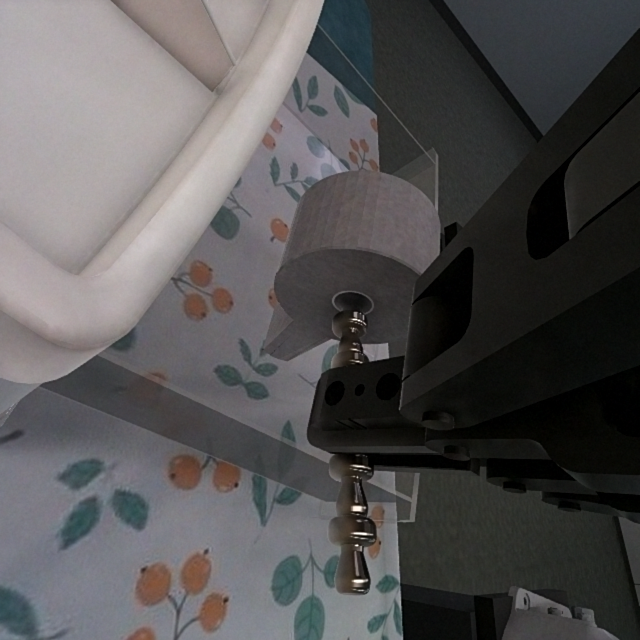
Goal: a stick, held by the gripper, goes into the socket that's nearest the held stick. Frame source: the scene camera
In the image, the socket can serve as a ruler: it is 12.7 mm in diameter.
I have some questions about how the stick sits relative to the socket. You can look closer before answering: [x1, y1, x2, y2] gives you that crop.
[270, 280, 380, 390]
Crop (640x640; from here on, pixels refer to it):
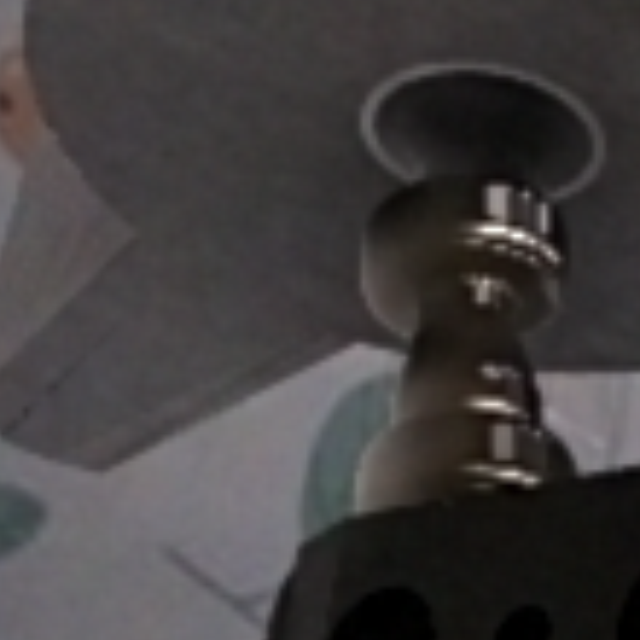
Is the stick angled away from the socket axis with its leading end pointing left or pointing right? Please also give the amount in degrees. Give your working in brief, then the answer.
Leading end at (465,223)
10 mm back along its center line: (466,366)
If it were straight, that would be at (439,371)
The difference has a component of 25.4 px right
At about 17.98 px/mm, that's 25.4 / 17.98 = 1.4 mm
Its rear end leans asin(1.4 / 10) = 8° that way, so its leading end points left
Final answer: 8° left
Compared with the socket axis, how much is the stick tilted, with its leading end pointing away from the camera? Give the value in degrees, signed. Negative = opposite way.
5
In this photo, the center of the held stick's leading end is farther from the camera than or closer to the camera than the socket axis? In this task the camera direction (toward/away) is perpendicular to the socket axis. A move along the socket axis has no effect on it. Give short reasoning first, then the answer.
Leading end at (465,223), socket at (482,137)
Gap along the axis ≈ 3.2 mm
Pushed straight in, it lands at (473,177)
Its miss has a component of 41.2 px farther from the camera
Scale that way ≈ 9.71 px/mm
Offset = 41.2 / 9.71 = 4.2 mm
Final answer: Farther
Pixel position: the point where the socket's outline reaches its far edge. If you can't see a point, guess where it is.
(472,197)
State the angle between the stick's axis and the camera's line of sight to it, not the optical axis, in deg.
53
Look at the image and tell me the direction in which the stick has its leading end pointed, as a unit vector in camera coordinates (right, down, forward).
[0.04, -0.80, 0.60]
